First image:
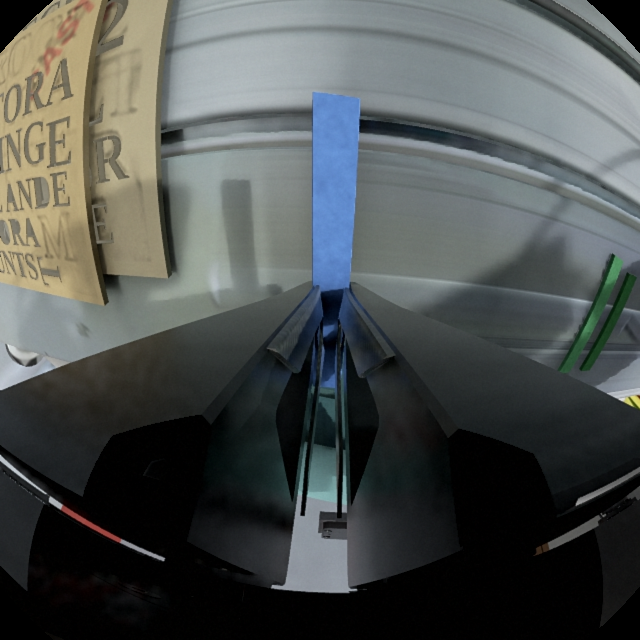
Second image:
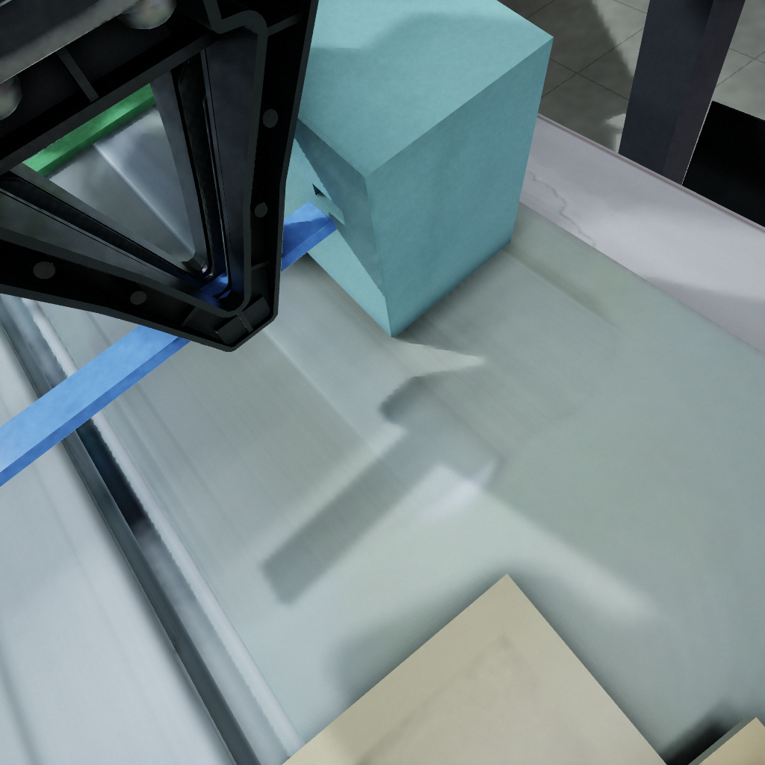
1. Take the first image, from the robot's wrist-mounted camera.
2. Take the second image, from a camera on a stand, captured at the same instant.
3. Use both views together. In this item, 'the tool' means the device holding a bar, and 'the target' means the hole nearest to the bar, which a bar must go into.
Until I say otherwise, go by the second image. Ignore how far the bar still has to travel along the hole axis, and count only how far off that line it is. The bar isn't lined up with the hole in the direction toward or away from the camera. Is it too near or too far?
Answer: Too far
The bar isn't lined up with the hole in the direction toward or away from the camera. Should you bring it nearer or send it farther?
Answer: Nearer
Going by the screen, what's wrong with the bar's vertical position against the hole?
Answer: It's low
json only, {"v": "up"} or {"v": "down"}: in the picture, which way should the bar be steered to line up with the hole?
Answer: {"v": "up"}
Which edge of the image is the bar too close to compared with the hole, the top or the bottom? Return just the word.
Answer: bottom
